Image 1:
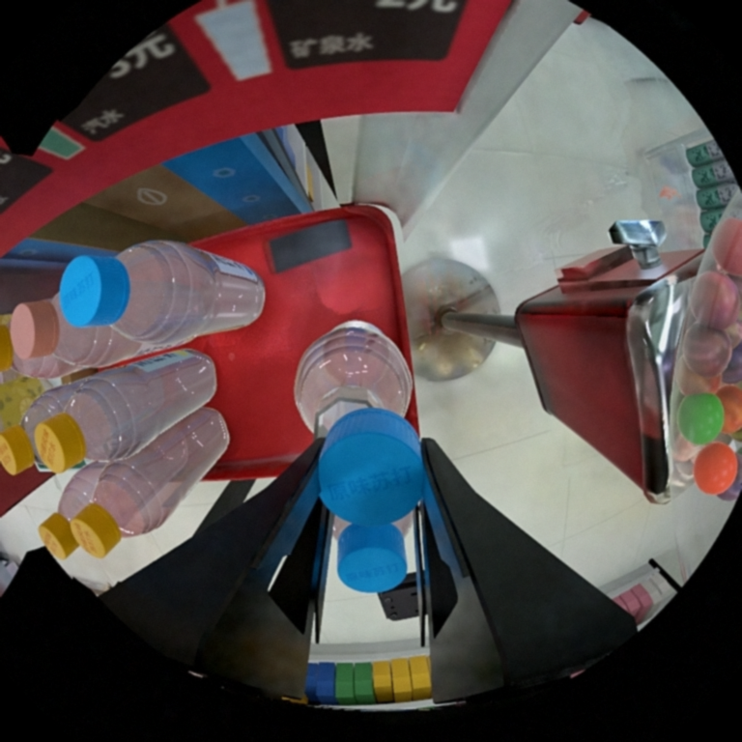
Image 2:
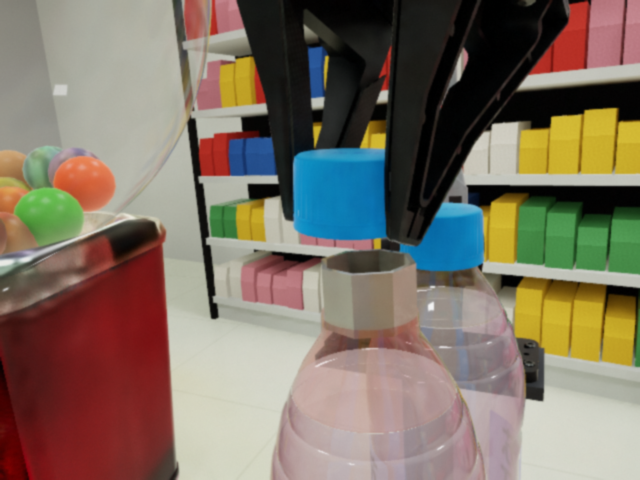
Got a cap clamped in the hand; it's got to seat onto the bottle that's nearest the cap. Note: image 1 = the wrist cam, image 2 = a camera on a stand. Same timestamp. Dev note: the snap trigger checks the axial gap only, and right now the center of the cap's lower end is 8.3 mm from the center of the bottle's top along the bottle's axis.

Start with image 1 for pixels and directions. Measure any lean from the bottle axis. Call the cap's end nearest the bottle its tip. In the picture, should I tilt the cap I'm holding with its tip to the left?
Yes

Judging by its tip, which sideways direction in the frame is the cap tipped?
Right

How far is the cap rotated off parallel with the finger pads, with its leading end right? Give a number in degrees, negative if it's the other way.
-0.5

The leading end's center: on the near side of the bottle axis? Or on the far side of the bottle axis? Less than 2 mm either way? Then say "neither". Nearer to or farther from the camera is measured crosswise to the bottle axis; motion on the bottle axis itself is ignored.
Far side

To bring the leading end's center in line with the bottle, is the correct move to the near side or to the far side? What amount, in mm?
4.3 mm to the near side

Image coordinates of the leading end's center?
(372, 453)

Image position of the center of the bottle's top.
(348, 432)

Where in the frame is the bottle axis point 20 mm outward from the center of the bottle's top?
(346, 458)

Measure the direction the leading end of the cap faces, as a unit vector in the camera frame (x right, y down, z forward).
[0.03, -0.18, 0.98]

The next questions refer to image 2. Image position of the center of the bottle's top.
(367, 260)

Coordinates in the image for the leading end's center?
(350, 224)

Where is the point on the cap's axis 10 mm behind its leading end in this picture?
(350, 188)

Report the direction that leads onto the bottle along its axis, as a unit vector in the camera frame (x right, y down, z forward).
[0.06, 0.97, 0.22]

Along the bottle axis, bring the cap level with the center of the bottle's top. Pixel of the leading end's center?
(352, 254)

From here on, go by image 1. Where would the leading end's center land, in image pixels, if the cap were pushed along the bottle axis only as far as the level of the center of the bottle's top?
(371, 443)
